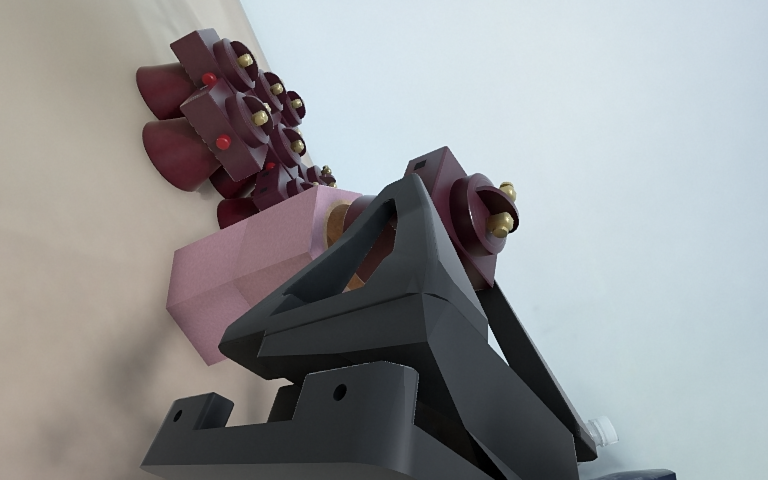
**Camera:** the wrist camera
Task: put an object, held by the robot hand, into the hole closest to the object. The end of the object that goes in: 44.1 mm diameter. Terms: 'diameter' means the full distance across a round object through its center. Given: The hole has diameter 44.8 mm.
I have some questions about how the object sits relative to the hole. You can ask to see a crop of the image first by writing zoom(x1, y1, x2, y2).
zoom(260, 110, 570, 420)
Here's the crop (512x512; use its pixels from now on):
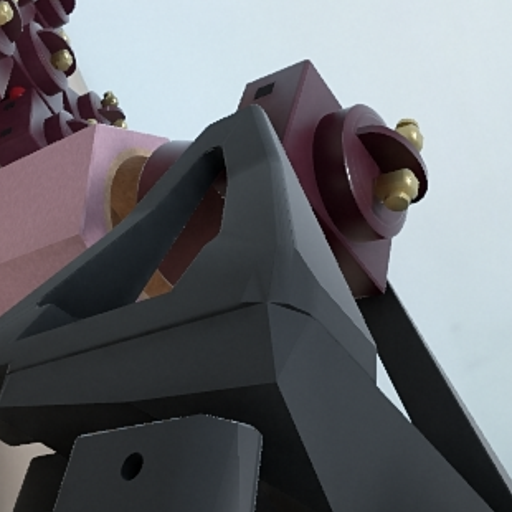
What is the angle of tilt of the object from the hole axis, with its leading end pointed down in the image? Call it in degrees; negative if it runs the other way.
-3
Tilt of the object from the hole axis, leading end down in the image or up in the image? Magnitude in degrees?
3° up
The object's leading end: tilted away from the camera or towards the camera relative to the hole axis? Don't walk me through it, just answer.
away
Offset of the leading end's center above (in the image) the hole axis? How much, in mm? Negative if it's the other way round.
+0.2
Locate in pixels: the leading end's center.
[194, 218]
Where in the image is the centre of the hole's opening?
[162, 230]
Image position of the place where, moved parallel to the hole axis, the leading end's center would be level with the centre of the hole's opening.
[161, 230]
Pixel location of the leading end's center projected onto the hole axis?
[194, 219]
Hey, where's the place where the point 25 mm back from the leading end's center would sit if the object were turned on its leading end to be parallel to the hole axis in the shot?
[275, 190]
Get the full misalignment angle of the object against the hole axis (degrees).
11
